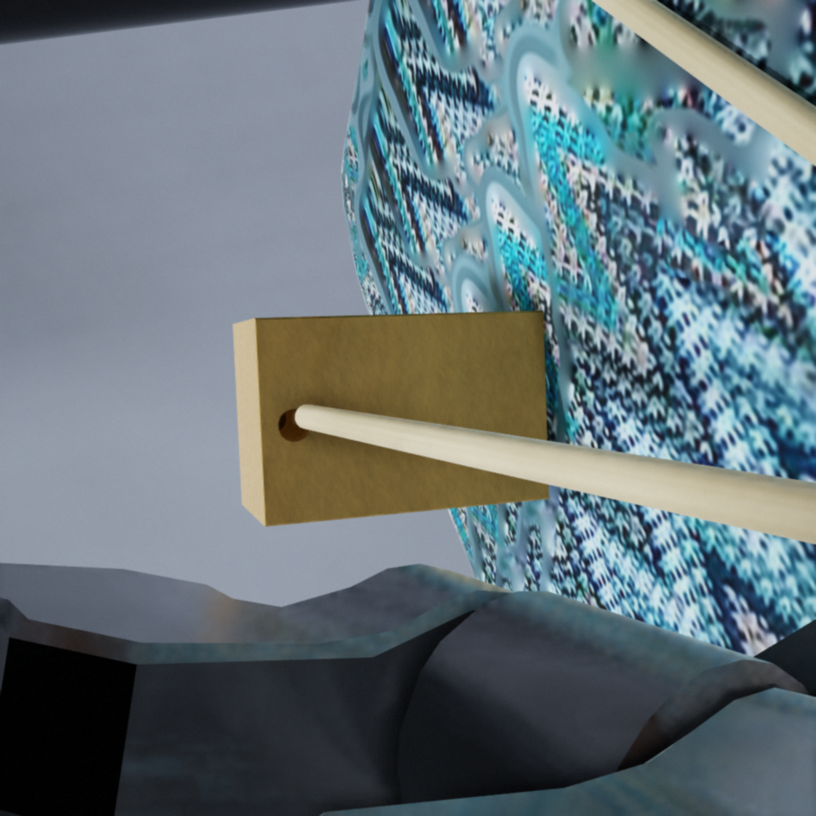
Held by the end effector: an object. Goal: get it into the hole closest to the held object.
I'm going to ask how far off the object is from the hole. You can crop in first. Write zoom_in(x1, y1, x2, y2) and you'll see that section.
zoom_in(260, 340, 370, 450)
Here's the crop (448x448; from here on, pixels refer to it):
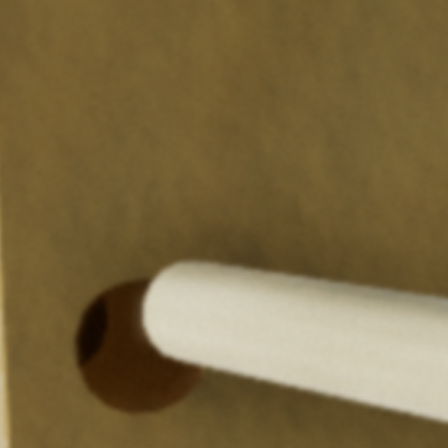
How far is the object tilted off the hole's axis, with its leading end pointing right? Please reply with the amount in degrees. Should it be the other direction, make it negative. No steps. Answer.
-11.3
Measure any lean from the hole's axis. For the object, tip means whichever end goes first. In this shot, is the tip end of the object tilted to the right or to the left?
It's tilted to the left.
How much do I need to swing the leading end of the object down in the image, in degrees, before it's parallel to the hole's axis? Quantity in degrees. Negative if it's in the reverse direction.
1.5
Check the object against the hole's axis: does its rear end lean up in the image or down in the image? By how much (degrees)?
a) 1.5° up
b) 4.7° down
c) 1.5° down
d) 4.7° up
c
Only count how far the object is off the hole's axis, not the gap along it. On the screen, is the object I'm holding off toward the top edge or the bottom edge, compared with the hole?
top
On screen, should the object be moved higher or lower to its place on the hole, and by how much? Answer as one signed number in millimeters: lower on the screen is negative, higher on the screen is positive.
-2.8 mm
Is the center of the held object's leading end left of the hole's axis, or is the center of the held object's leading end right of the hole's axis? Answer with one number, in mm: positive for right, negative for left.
0.5
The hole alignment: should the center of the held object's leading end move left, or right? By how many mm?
Left, 0.5 mm
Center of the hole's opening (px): (142, 346)
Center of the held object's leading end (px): (182, 309)
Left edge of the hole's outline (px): (74, 348)
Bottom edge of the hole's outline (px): (142, 414)
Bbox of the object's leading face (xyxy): [136, 260, 227, 358]
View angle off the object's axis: 24.0°
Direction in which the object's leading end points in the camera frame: [-0.50, -0.07, 0.86]
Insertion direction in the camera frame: [-0.32, -0.05, 0.95]
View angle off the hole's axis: 12.2°
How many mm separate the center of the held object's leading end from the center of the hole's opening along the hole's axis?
Can't tell exactly from nearly end-on: about 2 to 27 mm. A side view would help.
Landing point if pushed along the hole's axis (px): (149, 301)
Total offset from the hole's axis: 2.9 mm
